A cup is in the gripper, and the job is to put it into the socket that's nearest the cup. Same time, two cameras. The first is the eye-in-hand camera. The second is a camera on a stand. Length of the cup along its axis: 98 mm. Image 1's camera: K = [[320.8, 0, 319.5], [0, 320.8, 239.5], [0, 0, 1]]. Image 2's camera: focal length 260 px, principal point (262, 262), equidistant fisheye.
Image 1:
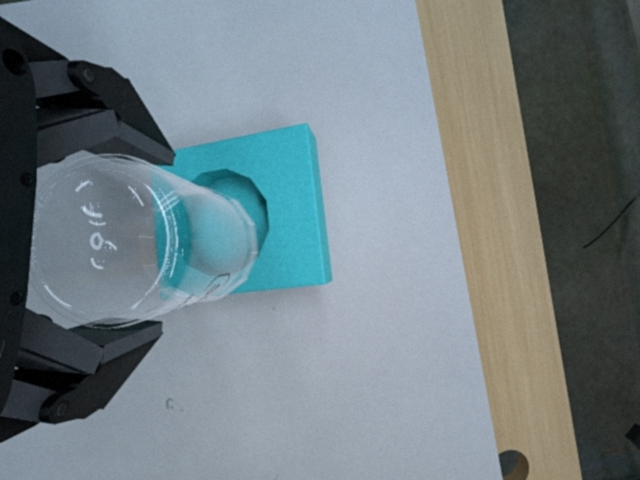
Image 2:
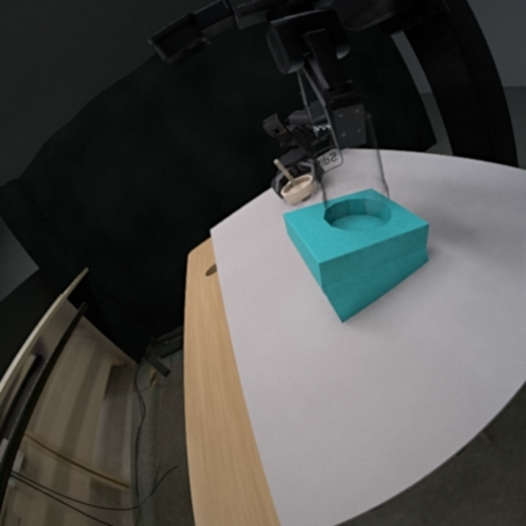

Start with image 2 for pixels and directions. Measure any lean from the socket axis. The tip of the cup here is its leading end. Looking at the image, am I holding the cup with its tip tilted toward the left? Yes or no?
No
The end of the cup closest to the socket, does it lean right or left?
It leans right.
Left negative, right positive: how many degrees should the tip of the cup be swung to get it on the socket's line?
-7°
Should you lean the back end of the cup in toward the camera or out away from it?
away
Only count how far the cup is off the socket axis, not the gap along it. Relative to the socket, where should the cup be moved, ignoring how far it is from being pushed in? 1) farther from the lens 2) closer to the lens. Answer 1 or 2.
2
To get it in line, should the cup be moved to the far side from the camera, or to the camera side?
To the camera side, 17.7 mm.
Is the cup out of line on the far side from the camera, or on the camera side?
On the far side from the camera, 17.7 mm.
